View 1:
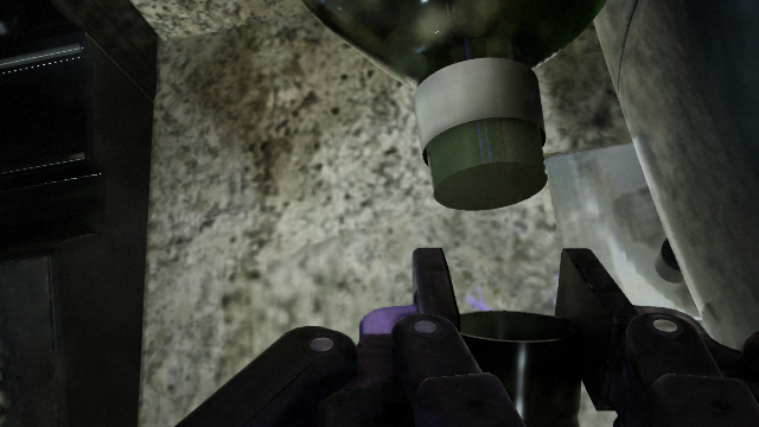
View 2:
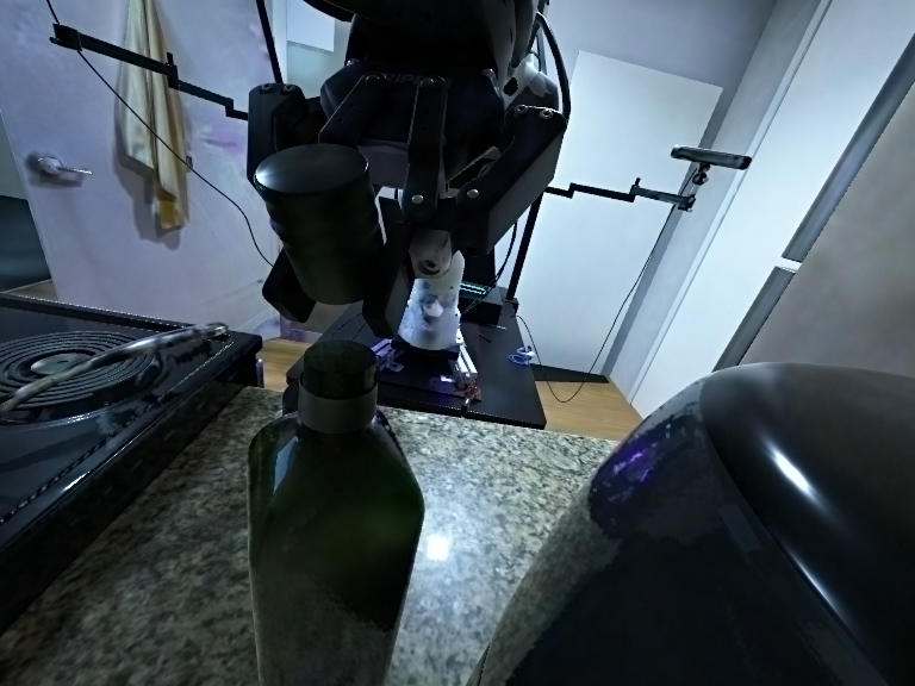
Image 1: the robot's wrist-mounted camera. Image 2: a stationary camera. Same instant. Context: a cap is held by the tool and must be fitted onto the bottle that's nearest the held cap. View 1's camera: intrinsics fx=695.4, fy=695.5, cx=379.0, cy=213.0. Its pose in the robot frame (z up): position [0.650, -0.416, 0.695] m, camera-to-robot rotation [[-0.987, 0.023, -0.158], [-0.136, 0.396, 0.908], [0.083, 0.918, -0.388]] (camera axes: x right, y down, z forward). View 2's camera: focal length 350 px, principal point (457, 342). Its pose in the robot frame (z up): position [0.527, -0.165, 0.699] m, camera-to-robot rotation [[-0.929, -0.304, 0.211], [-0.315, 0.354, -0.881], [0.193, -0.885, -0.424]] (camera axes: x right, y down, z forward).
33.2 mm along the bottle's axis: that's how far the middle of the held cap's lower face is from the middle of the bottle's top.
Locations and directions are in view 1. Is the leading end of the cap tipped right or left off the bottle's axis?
right

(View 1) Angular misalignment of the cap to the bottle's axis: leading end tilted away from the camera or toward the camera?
toward

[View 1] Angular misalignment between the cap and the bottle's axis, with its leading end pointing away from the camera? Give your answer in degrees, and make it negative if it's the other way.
-25.7
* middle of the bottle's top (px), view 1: (490, 188)
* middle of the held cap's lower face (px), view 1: (510, 324)
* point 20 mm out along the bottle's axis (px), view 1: (502, 267)
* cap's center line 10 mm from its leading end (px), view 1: (510, 369)
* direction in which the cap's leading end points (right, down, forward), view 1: [0.01, -1.00, -0.07]
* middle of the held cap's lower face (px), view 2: (345, 274)
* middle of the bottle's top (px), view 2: (341, 355)
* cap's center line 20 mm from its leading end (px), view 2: (330, 224)
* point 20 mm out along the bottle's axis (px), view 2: (344, 308)
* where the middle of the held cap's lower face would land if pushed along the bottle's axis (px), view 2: (340, 355)
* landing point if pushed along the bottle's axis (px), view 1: (489, 188)

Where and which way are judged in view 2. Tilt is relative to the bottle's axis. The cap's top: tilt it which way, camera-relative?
Away from the camera.
